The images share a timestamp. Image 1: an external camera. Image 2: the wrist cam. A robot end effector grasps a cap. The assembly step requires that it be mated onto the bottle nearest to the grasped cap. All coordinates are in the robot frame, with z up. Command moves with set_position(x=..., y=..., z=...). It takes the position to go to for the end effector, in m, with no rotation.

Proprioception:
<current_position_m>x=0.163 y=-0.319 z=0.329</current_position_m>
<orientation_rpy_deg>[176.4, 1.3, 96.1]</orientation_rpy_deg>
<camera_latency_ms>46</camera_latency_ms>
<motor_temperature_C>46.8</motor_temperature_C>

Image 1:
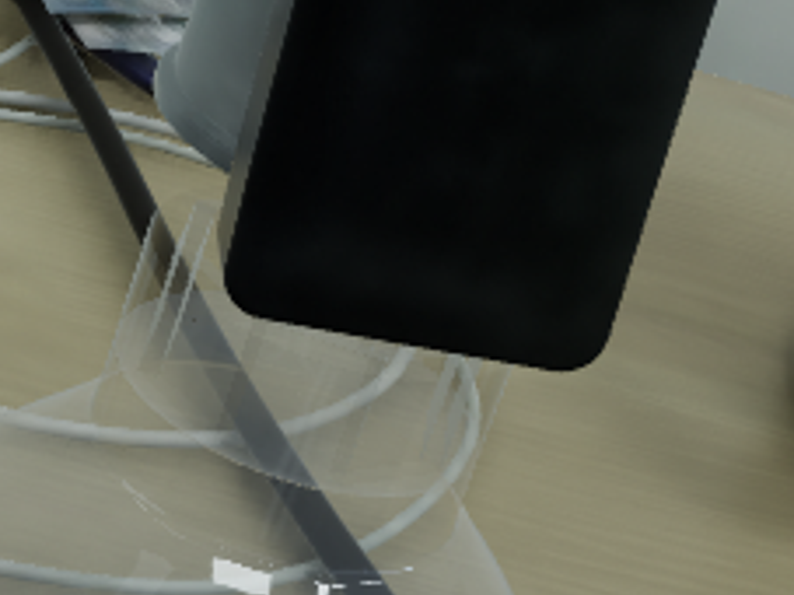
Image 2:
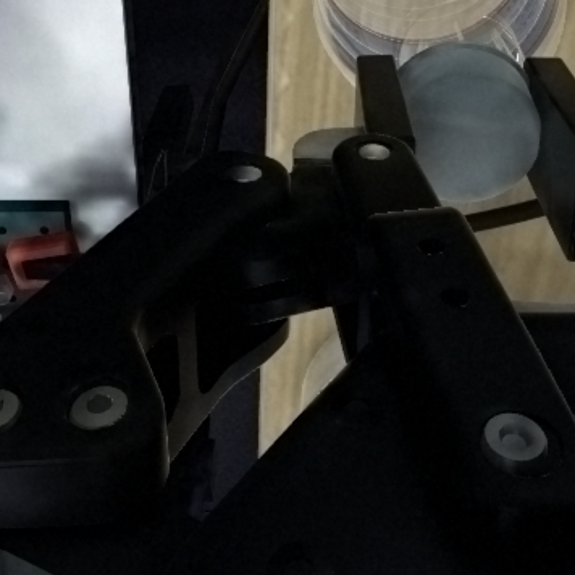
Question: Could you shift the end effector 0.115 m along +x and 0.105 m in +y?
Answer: set_position(x=0.278, y=-0.214, z=0.329)
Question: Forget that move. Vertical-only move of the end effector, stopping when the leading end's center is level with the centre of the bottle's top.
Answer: set_position(x=0.163, y=-0.319, z=0.318)
